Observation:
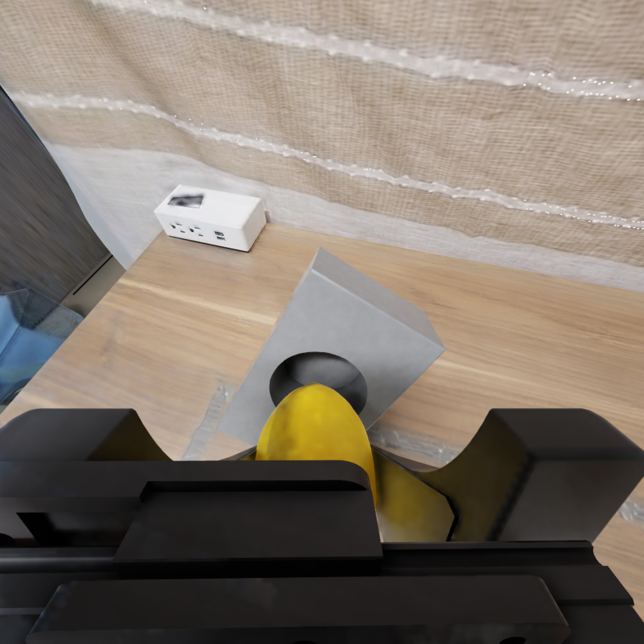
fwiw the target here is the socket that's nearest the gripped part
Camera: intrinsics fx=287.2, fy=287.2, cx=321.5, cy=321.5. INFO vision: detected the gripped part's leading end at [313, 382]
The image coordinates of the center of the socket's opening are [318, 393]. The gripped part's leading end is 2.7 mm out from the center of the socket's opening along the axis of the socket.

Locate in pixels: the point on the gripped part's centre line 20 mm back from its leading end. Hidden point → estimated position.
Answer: [313, 415]
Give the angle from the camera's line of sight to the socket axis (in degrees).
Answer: 40.8°
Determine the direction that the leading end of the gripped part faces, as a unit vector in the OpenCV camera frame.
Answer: [-0.02, -0.76, 0.64]
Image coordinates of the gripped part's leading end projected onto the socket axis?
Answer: [317, 396]
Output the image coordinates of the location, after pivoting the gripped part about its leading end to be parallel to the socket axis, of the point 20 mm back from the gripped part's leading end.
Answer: [309, 406]
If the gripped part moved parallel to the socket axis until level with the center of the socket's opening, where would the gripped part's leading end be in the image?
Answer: [313, 379]
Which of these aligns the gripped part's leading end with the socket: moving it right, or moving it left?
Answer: right
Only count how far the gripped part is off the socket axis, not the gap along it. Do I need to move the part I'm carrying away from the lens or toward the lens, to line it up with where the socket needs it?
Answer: I need to move it away from the lens.
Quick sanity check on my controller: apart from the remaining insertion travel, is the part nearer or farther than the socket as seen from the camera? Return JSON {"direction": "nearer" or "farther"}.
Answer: {"direction": "nearer"}
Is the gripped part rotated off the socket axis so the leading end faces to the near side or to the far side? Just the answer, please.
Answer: near side
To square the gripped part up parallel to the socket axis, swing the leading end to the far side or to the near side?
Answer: far side
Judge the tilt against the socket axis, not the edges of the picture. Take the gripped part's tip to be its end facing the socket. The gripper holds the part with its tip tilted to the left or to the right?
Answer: The tip is tilted to the left.
